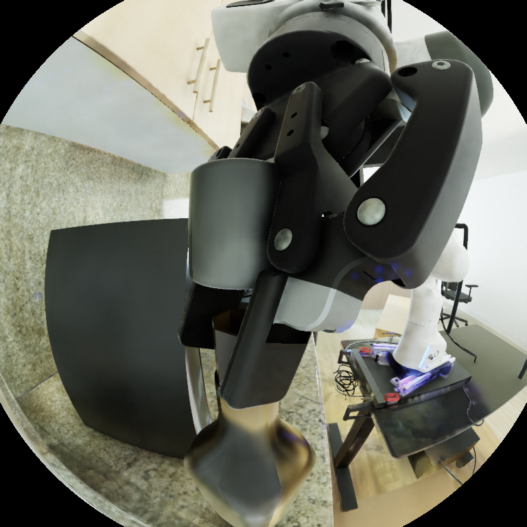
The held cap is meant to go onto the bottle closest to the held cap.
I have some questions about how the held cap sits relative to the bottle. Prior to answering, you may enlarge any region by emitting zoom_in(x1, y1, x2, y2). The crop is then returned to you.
zoom_in(130, 190, 420, 480)
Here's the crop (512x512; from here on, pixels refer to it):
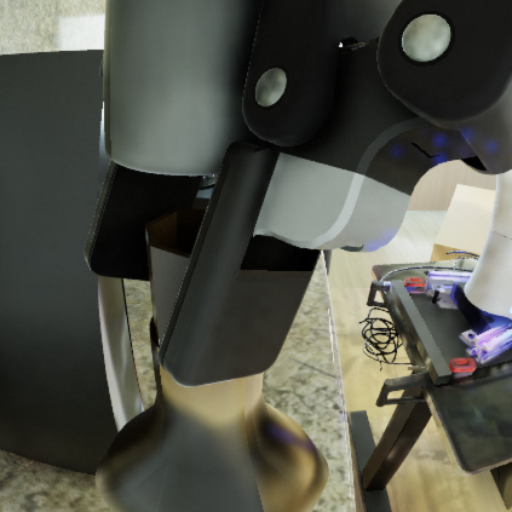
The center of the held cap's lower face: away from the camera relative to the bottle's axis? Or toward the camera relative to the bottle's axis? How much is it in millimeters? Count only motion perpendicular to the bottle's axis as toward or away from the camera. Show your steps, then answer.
Lower end at (192, 154), bottle at (205, 229)
Gap along the axis ≈ 16.4 mm
Pushed straight on, it lands at (193, 237)
Its miss has a component of 7.8 px toward the camera
Scale that way ≈ 2.19 px/mm
Offset = 7.8 / 2.19 = 3.6 mm
=> 3.6 mm toward
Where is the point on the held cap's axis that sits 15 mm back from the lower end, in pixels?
(193, 70)
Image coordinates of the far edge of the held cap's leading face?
(193, 138)
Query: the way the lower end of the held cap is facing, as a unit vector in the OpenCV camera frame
[-0.02, 0.99, 0.15]
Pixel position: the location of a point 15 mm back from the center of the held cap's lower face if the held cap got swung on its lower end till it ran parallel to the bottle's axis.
(192, 70)
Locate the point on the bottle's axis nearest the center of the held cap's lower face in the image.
(206, 150)
